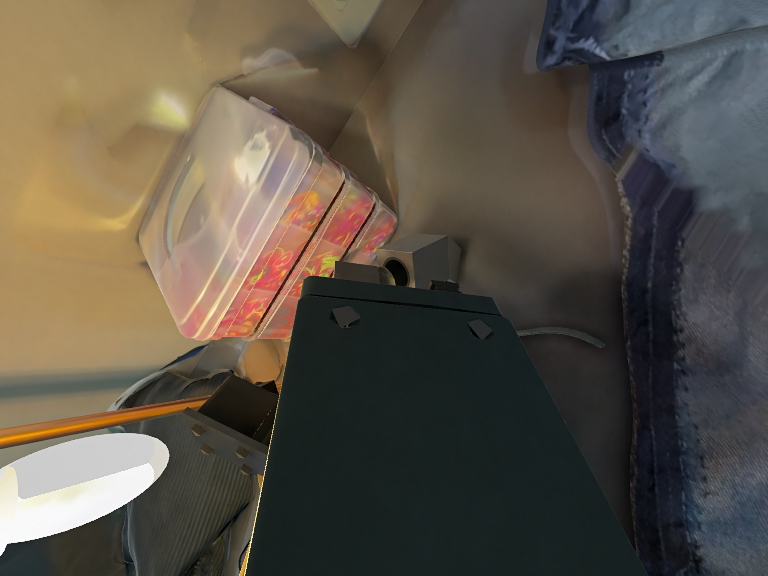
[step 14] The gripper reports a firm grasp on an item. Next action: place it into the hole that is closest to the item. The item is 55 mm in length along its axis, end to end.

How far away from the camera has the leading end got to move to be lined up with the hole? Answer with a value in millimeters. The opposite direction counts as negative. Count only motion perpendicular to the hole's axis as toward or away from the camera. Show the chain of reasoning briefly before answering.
Leading end at (383, 281), hole at (395, 275)
Gap along the axis ≈ 17.1 mm
Pushed straight in, it lands at (400, 272)
Its miss has a component of 5.5 px closer to the camera
Scale that way ≈ 1.05 px/mm
Offset = 5.5 / 1.05 = 5.2 mm
So: 5.2
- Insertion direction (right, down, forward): [0.65, -0.37, 0.66]
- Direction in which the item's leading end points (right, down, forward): [0.66, -0.38, 0.64]
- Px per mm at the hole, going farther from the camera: 1.0
